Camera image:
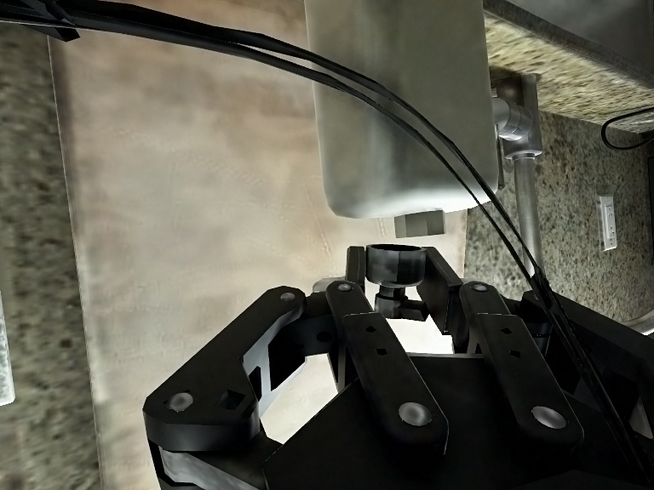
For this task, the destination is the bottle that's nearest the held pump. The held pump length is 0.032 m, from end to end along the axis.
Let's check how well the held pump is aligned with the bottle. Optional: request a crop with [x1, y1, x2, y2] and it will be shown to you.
[310, 200, 460, 350]
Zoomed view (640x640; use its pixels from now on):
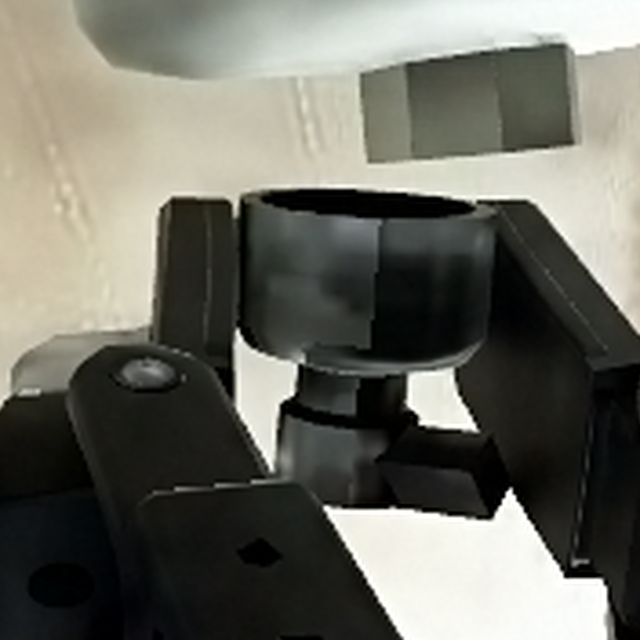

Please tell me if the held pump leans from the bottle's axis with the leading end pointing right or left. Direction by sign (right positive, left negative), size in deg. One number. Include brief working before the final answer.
Leading end at (366, 198)
30 mm back along its center line: (342, 485)
If it were straight, that would be at (393, 495)
The difference has a component of 51.5 px left
At about 9.97 px/mm, that's 51.5 / 9.97 = 5.2 mm
Its rear end leans asin(5.2 / 30) = 10° that way, so its leading end points right
Answer: 10

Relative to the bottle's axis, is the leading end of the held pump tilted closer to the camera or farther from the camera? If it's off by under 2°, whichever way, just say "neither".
Closer

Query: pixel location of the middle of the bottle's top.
(474, 154)

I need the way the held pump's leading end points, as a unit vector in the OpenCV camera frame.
[0.05, -0.99, -0.15]

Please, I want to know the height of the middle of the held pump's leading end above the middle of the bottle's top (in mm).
3.6 mm

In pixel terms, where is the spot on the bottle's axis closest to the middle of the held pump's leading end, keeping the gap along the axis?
(477, 192)

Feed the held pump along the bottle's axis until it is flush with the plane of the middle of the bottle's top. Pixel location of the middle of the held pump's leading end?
(363, 162)
